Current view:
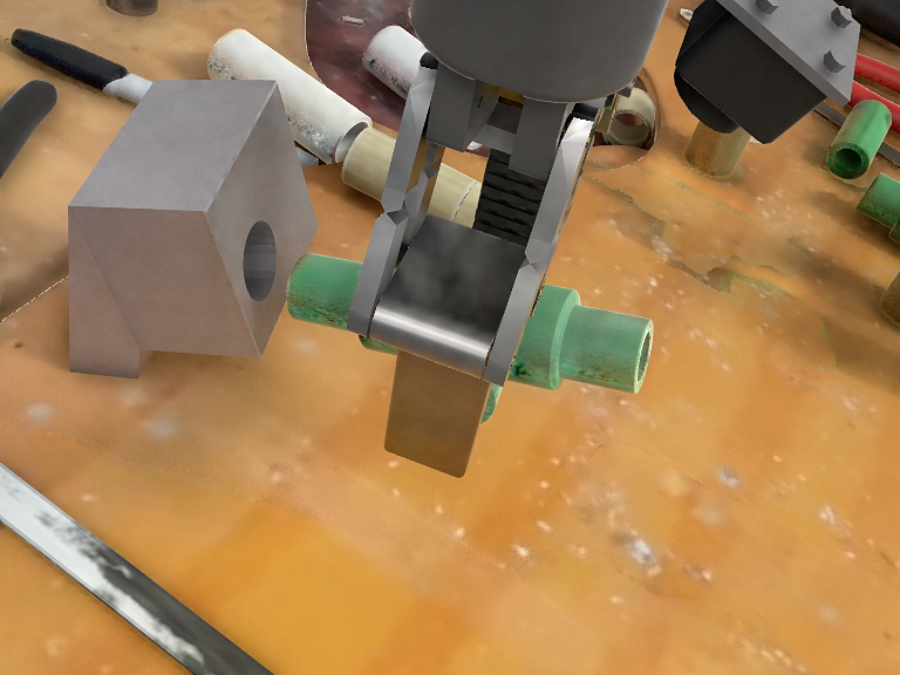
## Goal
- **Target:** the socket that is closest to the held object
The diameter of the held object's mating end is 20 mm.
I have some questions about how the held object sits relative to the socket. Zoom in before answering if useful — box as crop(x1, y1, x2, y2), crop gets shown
crop(170, 170, 380, 380)
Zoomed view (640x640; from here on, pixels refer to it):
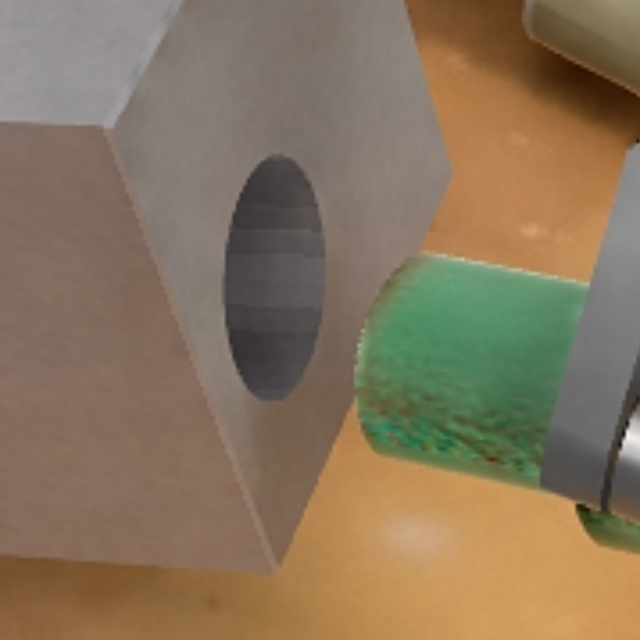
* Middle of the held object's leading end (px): [404, 355]
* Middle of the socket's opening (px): [276, 279]
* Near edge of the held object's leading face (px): [354, 352]
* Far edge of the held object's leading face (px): [451, 357]
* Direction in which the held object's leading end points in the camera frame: [-0.93, -0.19, 0.32]
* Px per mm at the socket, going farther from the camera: 4.3
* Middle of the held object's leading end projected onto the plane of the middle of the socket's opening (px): [275, 347]
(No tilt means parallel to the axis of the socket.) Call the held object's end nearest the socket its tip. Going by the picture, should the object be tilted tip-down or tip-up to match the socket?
tip-down
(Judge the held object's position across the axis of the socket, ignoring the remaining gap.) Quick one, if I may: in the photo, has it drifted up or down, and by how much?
Down, 6.5 mm
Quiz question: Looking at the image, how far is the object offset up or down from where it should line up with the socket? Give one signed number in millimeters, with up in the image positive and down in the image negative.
-6.5 mm
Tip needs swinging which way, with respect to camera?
Toward the camera.
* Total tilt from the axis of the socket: 9°
